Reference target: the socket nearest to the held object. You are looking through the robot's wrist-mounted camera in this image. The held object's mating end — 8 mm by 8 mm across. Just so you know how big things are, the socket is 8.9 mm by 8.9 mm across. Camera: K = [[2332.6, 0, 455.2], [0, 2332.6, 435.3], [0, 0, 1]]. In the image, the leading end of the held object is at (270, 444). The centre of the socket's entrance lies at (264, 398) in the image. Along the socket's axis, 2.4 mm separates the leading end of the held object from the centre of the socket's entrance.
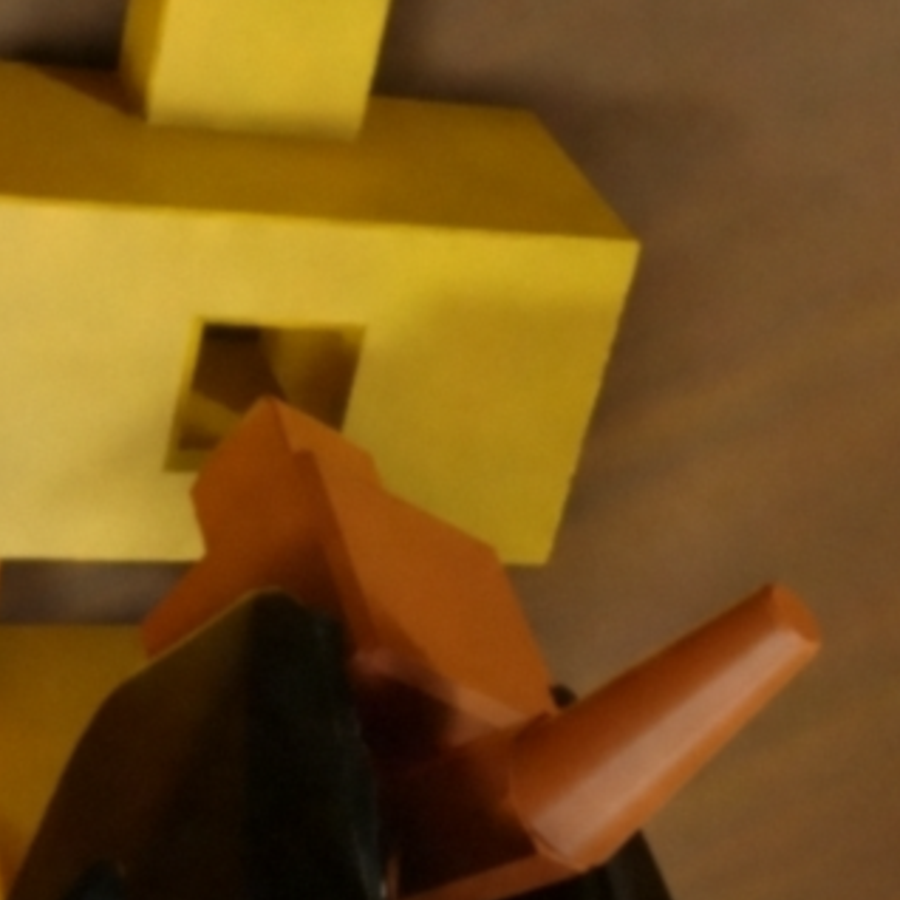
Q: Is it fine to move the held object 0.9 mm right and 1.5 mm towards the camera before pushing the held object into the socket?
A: No. Tilt the held object's tail end 4.6° right and 3.1° towards the camera, pivoting on its leading end. Turn it 26.5° counterclockwise, as seen from its tail end. Then make that move, and slide it straight in.
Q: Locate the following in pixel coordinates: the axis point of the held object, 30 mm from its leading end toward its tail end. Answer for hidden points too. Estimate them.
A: (389, 804)
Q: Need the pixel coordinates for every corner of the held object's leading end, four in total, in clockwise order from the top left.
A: (262, 380), (349, 427), (279, 505), (191, 460)
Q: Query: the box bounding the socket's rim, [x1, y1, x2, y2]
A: [173, 324, 356, 468]
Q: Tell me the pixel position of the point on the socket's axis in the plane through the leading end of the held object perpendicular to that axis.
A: (274, 419)
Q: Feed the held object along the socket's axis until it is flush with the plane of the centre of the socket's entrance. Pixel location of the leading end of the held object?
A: (260, 423)
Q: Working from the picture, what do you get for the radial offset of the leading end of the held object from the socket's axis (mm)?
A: 1.7 mm
